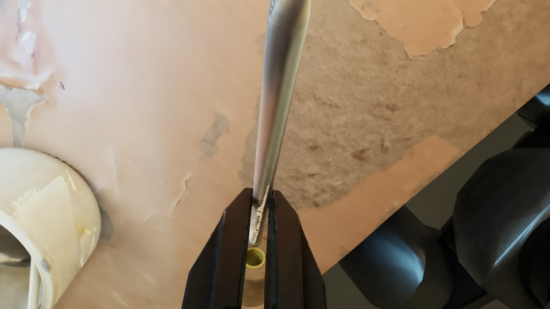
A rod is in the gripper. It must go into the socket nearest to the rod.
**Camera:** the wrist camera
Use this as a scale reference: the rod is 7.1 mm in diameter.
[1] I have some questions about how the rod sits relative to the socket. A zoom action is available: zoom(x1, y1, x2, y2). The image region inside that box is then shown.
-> zoom(200, 190, 300, 290)
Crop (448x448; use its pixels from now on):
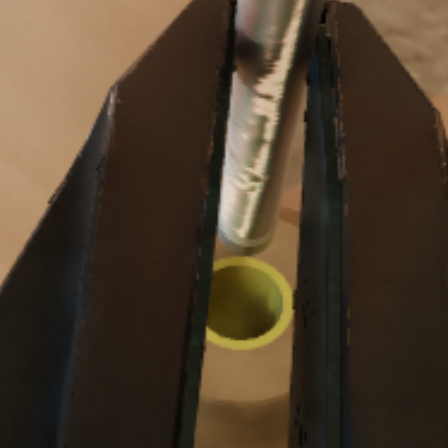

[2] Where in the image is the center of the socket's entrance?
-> (239, 302)

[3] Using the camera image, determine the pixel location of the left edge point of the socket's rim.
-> (196, 297)

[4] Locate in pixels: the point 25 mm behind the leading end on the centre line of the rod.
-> (254, 175)

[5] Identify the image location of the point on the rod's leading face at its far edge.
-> (249, 197)

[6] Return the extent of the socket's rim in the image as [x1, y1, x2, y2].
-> [195, 264, 283, 340]

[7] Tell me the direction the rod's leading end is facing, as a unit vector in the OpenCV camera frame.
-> [-0.08, 0.43, 0.90]

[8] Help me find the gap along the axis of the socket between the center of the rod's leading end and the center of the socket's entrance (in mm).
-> 13.7

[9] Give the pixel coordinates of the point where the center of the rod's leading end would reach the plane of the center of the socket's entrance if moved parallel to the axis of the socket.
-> (239, 291)

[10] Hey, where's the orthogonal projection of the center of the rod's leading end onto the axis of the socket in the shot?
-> (246, 237)

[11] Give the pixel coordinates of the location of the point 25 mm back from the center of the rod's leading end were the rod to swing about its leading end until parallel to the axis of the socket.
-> (260, 92)

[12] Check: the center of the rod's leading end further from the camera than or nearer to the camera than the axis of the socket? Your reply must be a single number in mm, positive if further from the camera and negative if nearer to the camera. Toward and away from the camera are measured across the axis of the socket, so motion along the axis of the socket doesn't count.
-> +1.5

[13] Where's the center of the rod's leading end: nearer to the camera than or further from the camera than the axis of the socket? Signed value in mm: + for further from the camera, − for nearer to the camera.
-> +1.5

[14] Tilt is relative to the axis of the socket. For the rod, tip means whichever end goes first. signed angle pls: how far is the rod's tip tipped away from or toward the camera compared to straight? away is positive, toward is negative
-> +24°

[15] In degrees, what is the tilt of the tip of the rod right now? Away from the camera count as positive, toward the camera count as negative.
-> +24°

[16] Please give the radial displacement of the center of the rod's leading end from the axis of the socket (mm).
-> 1.5

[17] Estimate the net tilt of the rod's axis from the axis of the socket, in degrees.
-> 24
